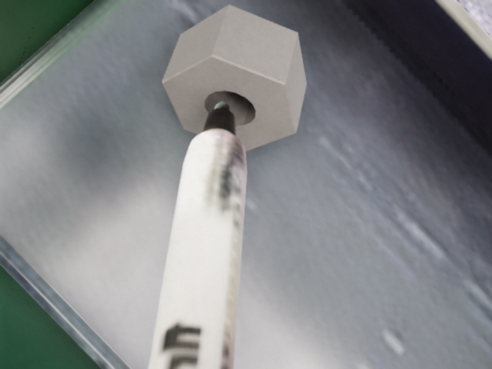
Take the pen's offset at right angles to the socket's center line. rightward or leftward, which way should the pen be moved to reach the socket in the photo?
rightward
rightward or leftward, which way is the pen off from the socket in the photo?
leftward
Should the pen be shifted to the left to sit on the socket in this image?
No
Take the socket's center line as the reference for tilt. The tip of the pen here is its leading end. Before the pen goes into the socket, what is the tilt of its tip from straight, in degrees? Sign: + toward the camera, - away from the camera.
-12°
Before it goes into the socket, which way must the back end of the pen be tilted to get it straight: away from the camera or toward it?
The back end must be tilted 12° away from the camera.
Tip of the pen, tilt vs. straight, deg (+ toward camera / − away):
-12°
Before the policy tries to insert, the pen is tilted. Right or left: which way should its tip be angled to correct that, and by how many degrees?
Right, 7 degrees
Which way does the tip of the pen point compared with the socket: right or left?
Left
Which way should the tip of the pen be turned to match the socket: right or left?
Right
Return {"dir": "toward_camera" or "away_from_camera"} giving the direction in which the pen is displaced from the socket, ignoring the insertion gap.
{"dir": "toward_camera"}
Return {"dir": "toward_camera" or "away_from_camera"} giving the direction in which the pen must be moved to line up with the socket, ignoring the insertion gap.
{"dir": "away_from_camera"}
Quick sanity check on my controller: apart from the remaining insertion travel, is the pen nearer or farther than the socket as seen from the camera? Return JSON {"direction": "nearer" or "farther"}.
{"direction": "nearer"}
